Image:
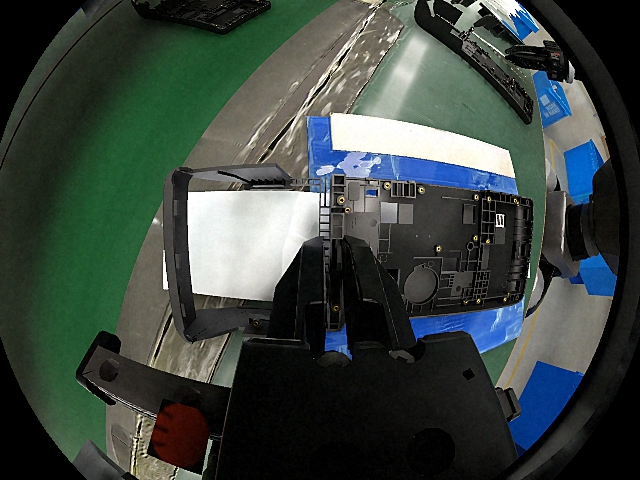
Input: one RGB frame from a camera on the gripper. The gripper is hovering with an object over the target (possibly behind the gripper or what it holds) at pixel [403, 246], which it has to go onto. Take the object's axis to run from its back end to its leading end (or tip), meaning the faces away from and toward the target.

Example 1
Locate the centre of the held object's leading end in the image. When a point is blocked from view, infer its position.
[409, 249]
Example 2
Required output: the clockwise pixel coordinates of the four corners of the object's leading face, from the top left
[238, 179], [523, 198], [513, 298], [241, 308]
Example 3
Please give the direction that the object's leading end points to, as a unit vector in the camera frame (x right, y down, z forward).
[0.00, -0.11, 0.99]
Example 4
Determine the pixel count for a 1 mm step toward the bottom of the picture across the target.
1.5
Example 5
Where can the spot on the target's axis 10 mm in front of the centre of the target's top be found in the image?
[410, 245]
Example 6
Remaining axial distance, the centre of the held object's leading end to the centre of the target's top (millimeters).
19.3 mm
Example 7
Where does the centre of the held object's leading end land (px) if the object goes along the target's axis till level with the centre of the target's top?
[395, 250]
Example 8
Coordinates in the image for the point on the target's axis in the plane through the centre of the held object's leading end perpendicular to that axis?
[418, 244]
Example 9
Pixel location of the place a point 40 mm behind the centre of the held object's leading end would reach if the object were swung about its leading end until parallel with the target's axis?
[454, 244]
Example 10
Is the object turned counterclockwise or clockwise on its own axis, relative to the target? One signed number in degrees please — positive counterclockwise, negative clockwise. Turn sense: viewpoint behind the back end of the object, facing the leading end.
-0.3
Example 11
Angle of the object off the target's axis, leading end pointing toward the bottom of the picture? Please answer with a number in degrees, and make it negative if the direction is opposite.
-10.7
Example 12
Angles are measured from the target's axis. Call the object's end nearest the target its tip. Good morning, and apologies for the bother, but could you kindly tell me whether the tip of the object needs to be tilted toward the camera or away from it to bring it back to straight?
Toward
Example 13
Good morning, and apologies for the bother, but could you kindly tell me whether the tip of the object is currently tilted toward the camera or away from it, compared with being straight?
Away
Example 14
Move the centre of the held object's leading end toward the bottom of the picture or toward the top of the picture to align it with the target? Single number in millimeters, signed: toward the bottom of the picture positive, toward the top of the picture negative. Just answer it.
-2.1
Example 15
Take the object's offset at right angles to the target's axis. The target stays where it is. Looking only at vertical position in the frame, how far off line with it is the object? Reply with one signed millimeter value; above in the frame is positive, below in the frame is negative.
-2.1 mm
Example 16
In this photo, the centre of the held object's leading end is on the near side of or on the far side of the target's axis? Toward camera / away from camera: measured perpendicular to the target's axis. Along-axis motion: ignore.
near side
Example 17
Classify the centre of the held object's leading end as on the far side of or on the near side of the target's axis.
near side
